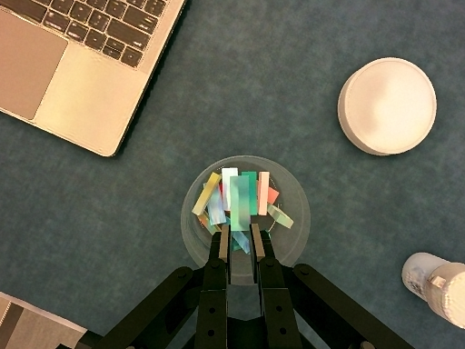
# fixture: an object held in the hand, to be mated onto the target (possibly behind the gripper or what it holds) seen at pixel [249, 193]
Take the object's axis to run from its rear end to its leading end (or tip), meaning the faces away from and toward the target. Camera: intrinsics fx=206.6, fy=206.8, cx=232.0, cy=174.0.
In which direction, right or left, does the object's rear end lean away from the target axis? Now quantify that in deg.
Hard to tell from this view: probably between 8° left and 23° right. A closer look or another angle would help.

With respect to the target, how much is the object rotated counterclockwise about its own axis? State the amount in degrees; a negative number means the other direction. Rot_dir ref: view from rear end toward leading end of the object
-1

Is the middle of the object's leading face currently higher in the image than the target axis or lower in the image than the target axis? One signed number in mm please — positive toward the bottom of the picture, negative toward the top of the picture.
3.5

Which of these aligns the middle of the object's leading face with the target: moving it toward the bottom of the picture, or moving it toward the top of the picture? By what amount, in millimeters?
3.5 mm up

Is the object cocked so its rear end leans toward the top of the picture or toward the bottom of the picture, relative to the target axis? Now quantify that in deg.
Unclear from this view: somewhere between 18° up and 13° down. A closer look or another angle would help.

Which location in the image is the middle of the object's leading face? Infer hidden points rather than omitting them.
(239, 202)

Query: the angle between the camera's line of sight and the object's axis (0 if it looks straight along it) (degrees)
7

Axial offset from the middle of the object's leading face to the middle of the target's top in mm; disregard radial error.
Unclear from nearly end-on: roughly 22 to 43 mm. A side view would settle it.

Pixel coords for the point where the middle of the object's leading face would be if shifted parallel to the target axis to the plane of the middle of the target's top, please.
(236, 197)
